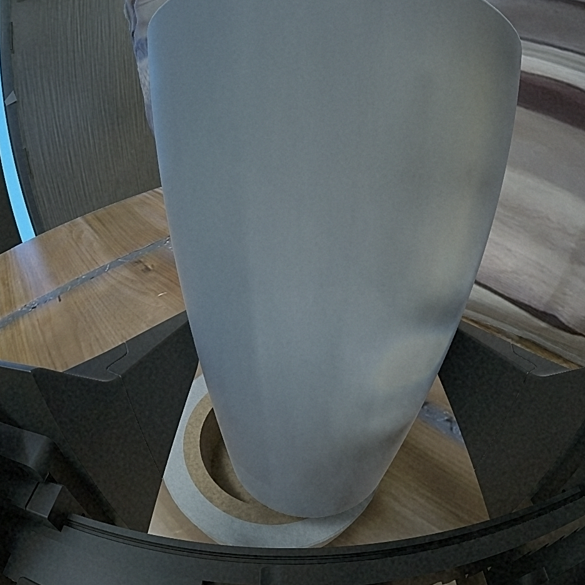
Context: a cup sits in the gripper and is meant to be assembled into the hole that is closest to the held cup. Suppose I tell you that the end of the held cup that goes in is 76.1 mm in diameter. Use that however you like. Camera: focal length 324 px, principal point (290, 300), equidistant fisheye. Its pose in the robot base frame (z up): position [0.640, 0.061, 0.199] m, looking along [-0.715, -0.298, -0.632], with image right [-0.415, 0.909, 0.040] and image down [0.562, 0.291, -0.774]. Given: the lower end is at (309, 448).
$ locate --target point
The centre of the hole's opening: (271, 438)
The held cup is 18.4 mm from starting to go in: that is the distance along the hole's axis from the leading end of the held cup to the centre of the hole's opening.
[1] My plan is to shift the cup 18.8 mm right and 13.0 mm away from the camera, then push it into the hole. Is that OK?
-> Not yet. That move goes the wrong way. Swing the cup's top 2 deg right and 10 deg towards the camera, pivoting on its lower end. Shift the cup 18.8 mm left and 13.0 mm away from the camera. Then slide it straight in.

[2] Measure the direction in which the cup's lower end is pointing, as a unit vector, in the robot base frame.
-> [0.15, 0.09, -0.98]

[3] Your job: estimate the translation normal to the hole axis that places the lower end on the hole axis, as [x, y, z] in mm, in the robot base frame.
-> [-5.6, -22.1, 0.0]

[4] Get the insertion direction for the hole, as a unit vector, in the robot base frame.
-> [0.00, 0.00, -1.00]

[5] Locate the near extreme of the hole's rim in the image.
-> (263, 506)

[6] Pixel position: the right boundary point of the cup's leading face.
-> (385, 449)

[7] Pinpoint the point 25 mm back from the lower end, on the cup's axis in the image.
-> (312, 413)

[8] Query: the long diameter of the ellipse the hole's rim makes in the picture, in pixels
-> 145

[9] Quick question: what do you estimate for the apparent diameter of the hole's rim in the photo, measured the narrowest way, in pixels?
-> 126

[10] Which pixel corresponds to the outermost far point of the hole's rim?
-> (278, 381)

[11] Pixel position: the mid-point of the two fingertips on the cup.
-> (313, 324)

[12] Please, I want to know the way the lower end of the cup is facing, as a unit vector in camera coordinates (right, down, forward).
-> [-0.02, 0.88, 0.48]

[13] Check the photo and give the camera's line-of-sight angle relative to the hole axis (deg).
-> 26

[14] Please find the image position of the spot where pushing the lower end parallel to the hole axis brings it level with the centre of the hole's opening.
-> (306, 463)

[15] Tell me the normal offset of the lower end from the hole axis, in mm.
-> 22.9

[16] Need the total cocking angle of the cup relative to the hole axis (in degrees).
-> 10
